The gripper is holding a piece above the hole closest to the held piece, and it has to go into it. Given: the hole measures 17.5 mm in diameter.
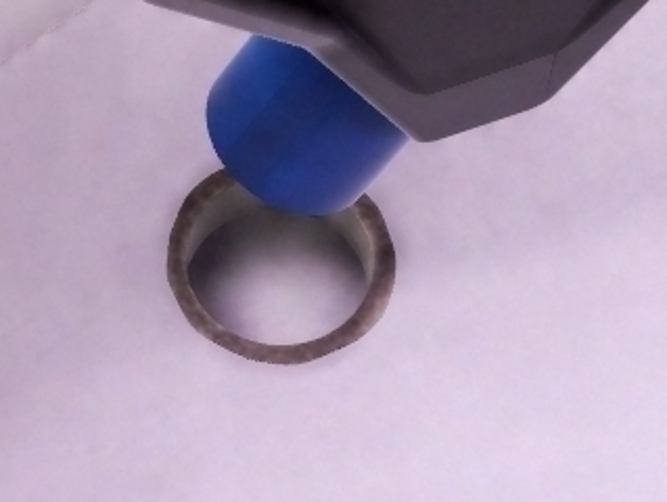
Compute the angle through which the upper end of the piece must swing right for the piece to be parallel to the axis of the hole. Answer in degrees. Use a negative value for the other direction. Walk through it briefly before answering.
Bottom at (288, 138)
10 mm back along its center line: (339, 77)
If it were straight, that would be at (293, 84)
The difference has a component of 44.7 px right
At about 11.9 px/mm, that's 44.7 / 11.9 = 3.8 mm
Its upper end leans asin(3.8 / 10) = 22° that way, so its bottom points left
Final answer: -22
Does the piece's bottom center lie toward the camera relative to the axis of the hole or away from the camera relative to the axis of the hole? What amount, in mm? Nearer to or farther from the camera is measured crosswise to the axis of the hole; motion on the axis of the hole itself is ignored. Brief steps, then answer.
Bottom at (288, 138), hole at (280, 259)
Gap along the axis ≈ 33.2 mm
Pushed straight in, it lands at (273, 296)
Its miss has a component of 37.8 px toward the camera
Scale that way ≈ 9.65 px/mm
Offset = 37.8 / 9.65 = 3.9 mm
Final answer: 3.9 mm toward
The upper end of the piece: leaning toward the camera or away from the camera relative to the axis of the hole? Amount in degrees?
10° away
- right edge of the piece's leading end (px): (371, 166)
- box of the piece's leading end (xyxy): [203, 59, 371, 218]
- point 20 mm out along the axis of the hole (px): (289, 165)
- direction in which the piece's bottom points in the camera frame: [-0.47, 0.49, 0.73]
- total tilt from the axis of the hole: 24°
